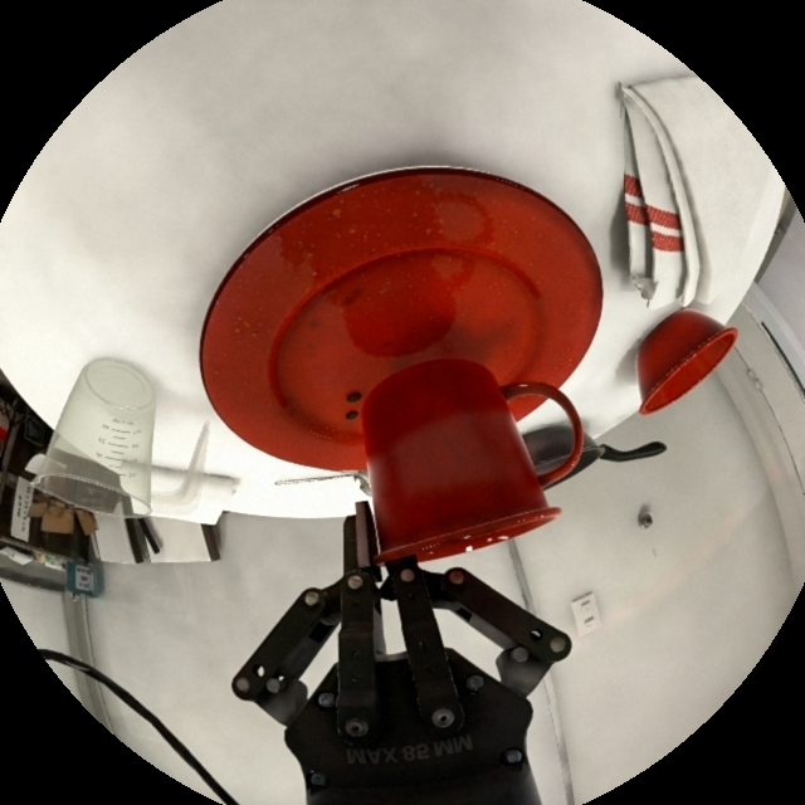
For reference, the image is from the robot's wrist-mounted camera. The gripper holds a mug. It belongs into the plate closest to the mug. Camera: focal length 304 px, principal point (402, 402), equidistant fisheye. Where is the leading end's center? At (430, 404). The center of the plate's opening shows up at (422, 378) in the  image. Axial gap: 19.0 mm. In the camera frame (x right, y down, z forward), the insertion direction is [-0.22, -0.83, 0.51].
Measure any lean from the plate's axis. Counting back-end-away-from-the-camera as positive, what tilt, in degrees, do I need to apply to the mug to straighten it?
2 degrees
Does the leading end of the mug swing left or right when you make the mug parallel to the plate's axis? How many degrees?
1 degree left
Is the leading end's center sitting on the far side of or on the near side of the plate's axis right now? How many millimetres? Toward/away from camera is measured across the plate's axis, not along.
1.1 mm to the near side
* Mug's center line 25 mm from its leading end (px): (441, 442)
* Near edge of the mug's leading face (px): (416, 361)
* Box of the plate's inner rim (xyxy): [219, 185, 590, 457]
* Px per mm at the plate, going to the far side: 0.9
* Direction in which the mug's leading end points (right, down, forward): [-0.19, -0.82, 0.55]
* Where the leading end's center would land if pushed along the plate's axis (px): (421, 377)
